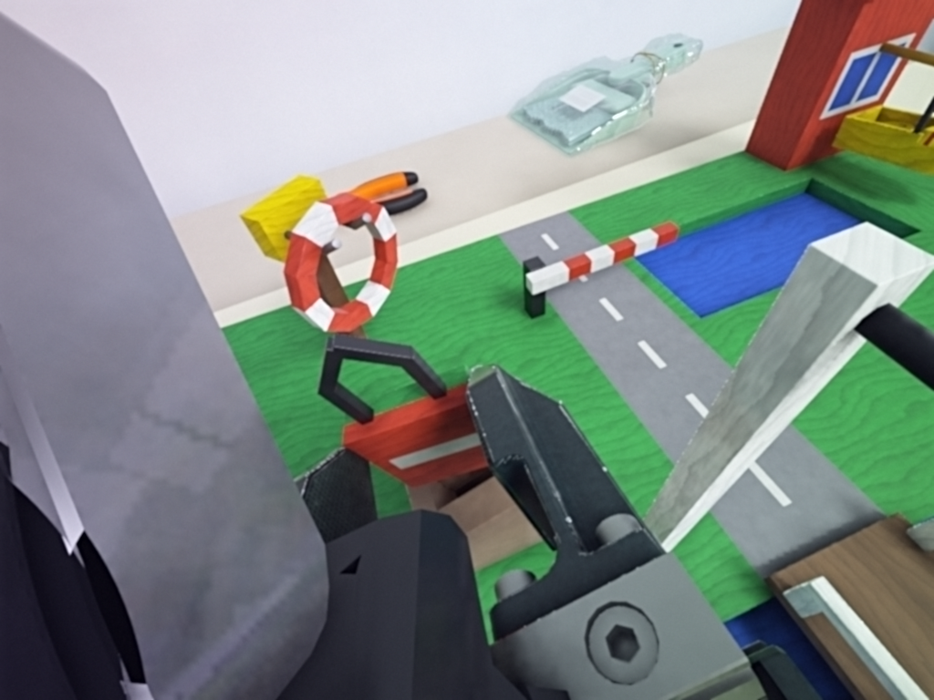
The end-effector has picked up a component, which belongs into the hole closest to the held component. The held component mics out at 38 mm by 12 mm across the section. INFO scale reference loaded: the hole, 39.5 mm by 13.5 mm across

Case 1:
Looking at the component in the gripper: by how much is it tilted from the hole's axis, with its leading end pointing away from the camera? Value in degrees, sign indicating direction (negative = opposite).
0
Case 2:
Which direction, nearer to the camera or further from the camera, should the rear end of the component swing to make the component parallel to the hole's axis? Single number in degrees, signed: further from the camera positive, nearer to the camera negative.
0
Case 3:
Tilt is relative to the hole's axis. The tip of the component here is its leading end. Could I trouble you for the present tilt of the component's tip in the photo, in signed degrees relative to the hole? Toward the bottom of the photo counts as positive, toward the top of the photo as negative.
+5°
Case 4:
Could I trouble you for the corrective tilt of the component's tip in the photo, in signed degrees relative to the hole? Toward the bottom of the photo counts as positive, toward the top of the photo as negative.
-5°
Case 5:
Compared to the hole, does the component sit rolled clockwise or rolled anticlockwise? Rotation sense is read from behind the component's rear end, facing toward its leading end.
clockwise
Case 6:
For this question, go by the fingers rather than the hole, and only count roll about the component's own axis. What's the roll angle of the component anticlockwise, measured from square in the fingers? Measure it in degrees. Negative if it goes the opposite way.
-12
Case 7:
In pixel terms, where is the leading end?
(461, 456)
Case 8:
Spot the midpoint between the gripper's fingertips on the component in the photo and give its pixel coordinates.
(419, 412)
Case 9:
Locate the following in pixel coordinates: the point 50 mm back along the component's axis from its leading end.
(377, 382)
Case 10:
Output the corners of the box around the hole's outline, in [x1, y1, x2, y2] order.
[426, 422, 531, 511]
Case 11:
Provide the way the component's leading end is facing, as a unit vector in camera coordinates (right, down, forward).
[0.40, 0.55, 0.73]
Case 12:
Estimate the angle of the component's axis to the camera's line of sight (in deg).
33 degrees
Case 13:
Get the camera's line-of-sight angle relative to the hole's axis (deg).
30 degrees
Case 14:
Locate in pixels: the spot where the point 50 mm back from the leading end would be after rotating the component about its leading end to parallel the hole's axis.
(366, 397)
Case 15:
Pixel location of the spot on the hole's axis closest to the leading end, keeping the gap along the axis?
(459, 456)
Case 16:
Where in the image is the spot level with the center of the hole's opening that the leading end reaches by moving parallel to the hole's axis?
(478, 466)
